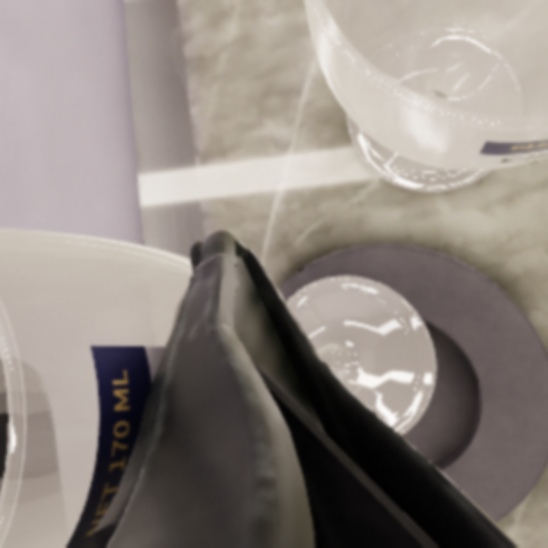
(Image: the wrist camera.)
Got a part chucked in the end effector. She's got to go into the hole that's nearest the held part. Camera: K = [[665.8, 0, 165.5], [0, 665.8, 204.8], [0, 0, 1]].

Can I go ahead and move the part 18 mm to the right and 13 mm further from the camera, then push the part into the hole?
No. Swing the part's tail end 12° to the right and 10° further from the camera, pivoting on its leading end. Then make that move, and push it straight in.
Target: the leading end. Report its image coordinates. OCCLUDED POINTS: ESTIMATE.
[347, 360]
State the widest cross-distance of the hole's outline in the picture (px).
183
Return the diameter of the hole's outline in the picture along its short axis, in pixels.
163
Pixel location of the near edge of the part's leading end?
[363, 277]
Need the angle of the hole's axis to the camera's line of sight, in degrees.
17
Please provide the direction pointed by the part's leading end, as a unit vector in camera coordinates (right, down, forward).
[0.49, 0.17, 0.86]
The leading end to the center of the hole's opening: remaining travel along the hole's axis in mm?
9 mm
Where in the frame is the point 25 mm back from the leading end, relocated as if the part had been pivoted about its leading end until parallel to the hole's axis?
[342, 377]
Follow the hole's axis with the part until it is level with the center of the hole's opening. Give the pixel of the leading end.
[348, 354]
